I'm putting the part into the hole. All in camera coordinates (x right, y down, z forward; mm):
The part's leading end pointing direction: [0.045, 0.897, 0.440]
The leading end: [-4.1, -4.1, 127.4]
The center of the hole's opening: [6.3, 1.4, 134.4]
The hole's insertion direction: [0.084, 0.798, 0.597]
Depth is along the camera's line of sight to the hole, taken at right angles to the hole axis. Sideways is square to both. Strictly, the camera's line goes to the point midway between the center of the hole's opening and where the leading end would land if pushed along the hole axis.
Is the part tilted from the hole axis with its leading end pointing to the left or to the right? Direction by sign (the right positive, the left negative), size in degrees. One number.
-3
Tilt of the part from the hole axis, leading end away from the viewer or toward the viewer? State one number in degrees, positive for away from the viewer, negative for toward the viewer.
-11
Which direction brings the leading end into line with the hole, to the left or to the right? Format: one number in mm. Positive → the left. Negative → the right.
-9.8
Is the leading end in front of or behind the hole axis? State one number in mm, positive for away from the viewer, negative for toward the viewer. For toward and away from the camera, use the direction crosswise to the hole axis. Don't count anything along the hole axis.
-1.8
